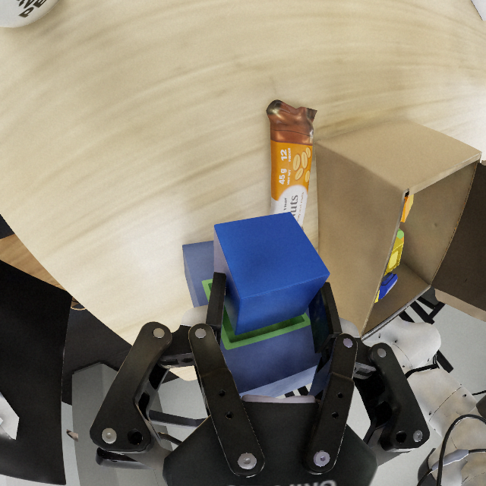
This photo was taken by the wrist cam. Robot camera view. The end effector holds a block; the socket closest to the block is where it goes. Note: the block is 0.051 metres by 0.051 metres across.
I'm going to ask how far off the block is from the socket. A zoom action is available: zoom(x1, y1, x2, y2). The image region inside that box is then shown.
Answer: zoom(170, 180, 370, 380)
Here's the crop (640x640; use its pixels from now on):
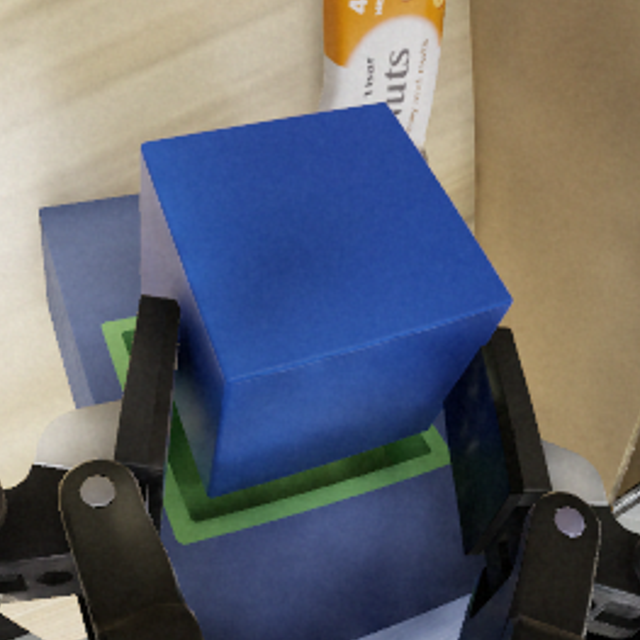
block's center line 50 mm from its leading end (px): (321, 221)

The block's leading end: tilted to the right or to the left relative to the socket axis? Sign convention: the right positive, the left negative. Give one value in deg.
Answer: -3

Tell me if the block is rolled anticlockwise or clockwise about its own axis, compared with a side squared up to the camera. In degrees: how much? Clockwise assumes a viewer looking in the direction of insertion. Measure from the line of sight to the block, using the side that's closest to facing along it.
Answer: anticlockwise, 34°

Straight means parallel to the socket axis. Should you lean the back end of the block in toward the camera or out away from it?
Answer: away

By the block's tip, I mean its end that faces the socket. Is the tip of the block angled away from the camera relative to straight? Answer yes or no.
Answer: yes
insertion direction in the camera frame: [-0.08, 0.81, 0.58]
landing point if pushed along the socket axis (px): (276, 393)
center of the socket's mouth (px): (270, 392)
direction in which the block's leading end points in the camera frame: [-0.09, 0.66, 0.75]
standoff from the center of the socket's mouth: 10 mm

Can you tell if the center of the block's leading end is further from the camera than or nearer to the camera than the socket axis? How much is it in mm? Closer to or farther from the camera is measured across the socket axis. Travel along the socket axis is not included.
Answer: 0 mm
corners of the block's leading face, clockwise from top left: (140, 298), (340, 253), (430, 430), (207, 500)
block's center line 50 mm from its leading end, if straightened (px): (314, 177)
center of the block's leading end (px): (281, 365)
